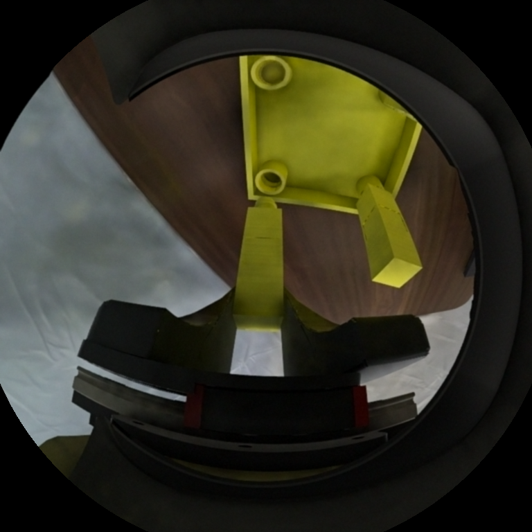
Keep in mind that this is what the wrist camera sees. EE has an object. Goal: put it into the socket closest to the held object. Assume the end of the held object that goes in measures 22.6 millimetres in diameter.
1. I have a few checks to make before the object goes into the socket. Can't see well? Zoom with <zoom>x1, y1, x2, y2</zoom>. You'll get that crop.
<zoom>200, 140, 340, 280</zoom>
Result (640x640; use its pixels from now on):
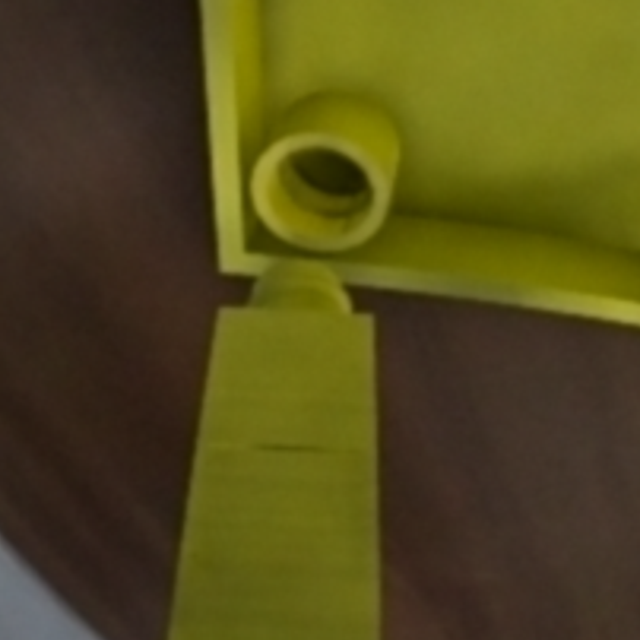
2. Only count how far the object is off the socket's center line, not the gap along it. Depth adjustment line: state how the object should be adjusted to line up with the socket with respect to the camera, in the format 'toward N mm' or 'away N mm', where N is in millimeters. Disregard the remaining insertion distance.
toward 15.2 mm
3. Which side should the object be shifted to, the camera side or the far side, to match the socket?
The camera side, 15.2 mm.
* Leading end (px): [298, 294]
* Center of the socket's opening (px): [319, 193]
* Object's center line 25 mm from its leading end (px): [293, 367]
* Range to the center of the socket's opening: 21.6 cm
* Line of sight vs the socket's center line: 31°
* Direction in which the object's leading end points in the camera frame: [0.04, -0.81, 0.58]
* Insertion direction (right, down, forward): [0.18, -0.79, 0.59]
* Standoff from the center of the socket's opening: 19.8 mm
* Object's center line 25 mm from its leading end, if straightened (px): [276, 364]
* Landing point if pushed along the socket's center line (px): [313, 248]
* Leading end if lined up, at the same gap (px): [304, 237]
